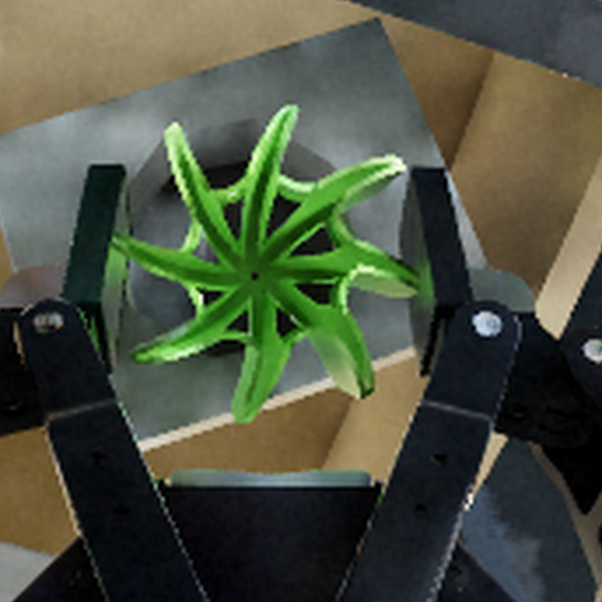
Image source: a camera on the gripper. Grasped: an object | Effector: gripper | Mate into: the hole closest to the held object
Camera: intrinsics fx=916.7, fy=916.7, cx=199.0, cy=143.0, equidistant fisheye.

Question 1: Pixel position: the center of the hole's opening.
[234, 233]
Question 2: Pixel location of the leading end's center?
[255, 276]
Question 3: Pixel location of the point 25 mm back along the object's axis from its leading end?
[262, 269]
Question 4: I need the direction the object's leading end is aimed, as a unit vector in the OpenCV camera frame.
[0.01, 0.20, 0.98]
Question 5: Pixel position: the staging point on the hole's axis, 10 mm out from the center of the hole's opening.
[234, 222]
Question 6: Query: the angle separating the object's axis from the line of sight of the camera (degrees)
4
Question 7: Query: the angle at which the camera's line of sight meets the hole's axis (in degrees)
15
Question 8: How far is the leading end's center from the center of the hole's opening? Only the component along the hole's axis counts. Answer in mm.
Unclear from nearly end-on: roughly 0 to 15 mm. A look from the side would settle it.
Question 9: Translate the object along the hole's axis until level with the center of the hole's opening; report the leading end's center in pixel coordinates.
[254, 279]
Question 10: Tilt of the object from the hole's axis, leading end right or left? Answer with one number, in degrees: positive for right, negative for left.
-1
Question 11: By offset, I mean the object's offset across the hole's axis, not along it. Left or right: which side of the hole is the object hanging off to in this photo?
right
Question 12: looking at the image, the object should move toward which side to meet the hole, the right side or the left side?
the left side
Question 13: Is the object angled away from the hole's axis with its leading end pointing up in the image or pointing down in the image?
up
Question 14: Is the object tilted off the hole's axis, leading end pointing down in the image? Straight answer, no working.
no
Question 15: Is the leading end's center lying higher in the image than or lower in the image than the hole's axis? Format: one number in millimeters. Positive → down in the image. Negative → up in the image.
11.3
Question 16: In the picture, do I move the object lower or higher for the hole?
Move it higher in the picture.
